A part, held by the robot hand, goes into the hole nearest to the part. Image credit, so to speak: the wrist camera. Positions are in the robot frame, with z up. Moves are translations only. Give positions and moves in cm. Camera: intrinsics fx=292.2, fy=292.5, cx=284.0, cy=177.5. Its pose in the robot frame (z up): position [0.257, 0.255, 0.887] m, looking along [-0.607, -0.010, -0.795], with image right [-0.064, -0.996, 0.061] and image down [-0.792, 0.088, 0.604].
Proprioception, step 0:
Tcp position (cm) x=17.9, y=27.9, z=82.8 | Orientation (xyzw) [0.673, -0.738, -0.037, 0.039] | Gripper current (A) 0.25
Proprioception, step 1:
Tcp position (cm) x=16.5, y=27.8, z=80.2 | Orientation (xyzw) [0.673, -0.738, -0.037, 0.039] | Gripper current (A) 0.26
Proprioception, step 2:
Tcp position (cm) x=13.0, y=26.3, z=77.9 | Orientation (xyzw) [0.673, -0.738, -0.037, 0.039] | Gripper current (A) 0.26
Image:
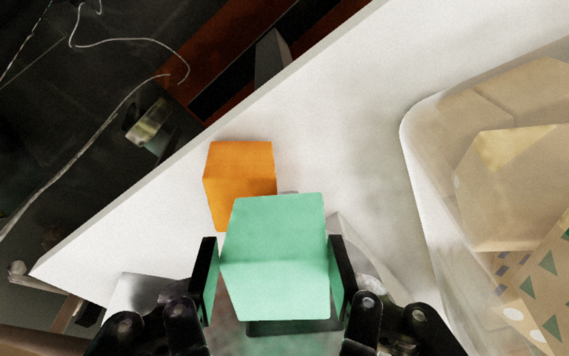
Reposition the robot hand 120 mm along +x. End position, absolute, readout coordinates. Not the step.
x=25.0, y=26.3, z=77.9
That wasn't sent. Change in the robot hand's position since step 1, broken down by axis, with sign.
x=-3.5, y=-1.5, z=-2.3
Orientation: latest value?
[0.673, -0.738, -0.037, 0.039]
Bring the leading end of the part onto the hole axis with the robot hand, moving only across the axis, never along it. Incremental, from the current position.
x=0.0, y=-0.5, z=0.4
